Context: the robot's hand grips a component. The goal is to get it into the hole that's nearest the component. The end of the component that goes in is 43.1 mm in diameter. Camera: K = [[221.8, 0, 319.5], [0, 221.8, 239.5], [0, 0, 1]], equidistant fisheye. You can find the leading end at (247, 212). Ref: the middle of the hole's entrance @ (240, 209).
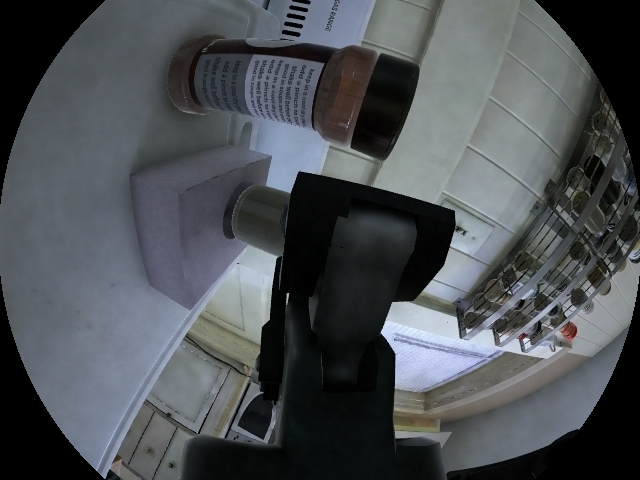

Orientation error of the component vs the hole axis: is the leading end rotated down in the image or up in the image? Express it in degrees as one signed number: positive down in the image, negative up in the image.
1

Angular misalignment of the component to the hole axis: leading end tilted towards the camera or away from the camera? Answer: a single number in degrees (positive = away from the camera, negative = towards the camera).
8

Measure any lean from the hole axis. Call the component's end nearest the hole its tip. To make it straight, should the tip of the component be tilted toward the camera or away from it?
The tip should be tilted 8° toward the camera.

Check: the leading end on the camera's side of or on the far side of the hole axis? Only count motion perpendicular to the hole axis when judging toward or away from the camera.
Far side

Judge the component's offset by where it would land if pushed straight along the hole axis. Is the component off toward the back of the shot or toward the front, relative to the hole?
Toward the back

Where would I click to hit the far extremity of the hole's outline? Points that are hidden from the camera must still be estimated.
(250, 213)

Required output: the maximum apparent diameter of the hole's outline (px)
63 px

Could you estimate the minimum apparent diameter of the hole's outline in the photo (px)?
25 px

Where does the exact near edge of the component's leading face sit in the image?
(232, 206)

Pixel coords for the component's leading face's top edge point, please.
(256, 186)

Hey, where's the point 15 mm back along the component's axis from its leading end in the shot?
(264, 218)

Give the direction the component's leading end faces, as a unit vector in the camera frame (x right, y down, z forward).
[-0.93, -0.33, 0.17]

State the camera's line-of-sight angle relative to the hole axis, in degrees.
66°

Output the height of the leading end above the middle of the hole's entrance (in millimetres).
3.6 mm

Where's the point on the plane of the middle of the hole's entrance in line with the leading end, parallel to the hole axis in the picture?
(243, 210)
